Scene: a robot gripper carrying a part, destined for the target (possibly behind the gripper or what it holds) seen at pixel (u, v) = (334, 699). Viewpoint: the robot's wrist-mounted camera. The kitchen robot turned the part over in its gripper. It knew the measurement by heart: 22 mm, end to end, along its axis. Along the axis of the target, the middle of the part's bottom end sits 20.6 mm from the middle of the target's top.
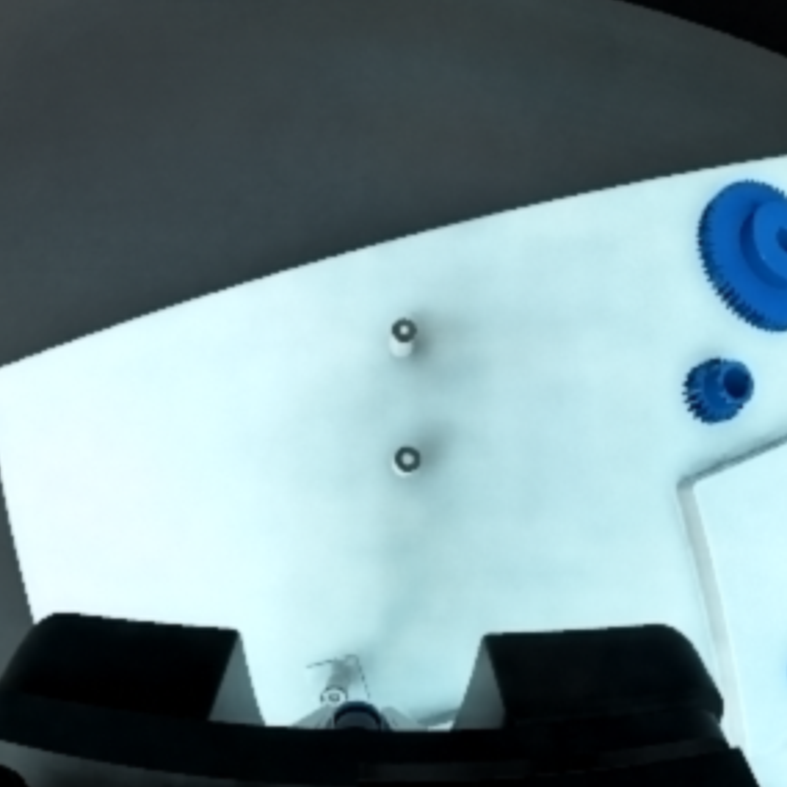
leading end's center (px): (356, 723)
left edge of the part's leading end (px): (330, 719)
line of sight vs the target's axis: 17.3 degrees
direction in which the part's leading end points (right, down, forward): [0.06, 0.02, 1.00]
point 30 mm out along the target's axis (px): (327, 732)
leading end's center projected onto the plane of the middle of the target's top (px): (358, 701)
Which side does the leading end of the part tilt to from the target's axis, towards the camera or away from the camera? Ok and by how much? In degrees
Hard to tell from this view: somewhere between 38.0 degrees towards and 9.0 degrees away. I'd look again from closer, or from another side.
